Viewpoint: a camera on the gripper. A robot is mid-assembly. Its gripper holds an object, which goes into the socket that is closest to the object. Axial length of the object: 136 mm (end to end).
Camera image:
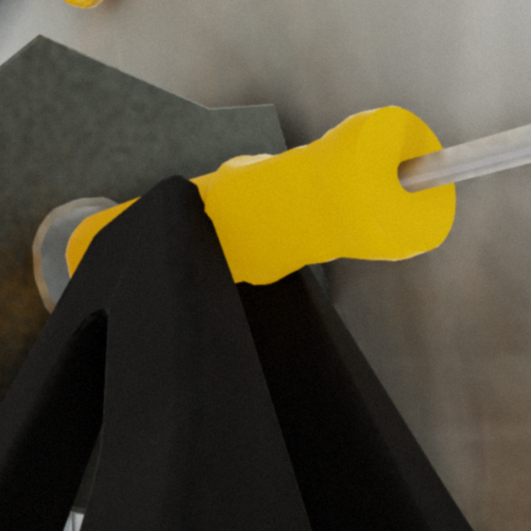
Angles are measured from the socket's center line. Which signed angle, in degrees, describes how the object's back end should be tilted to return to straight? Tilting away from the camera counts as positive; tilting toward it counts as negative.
-4°
